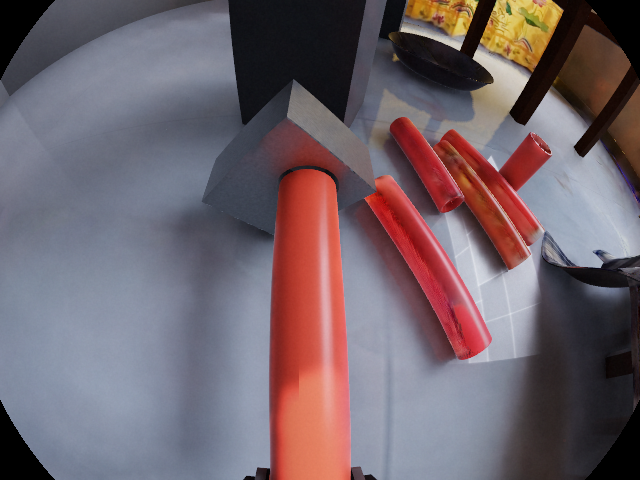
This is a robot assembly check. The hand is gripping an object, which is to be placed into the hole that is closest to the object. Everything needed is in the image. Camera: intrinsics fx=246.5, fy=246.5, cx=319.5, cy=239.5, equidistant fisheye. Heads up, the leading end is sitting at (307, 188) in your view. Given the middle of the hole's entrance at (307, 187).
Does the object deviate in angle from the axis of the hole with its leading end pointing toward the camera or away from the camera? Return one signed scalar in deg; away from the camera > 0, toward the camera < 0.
1
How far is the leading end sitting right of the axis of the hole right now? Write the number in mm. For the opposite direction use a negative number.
-0.2
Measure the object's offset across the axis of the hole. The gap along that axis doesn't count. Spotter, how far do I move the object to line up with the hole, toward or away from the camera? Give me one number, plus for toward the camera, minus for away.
-2.8 mm
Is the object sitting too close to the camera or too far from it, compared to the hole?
Too close
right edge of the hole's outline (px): (339, 188)
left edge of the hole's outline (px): (276, 186)
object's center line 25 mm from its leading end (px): (306, 218)
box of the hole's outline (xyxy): [276, 165, 339, 205]
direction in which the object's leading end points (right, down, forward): [-0.01, -0.87, 0.49]
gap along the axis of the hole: 3.3 mm
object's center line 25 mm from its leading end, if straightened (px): (306, 219)
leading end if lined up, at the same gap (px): (307, 190)
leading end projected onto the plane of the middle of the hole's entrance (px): (307, 184)
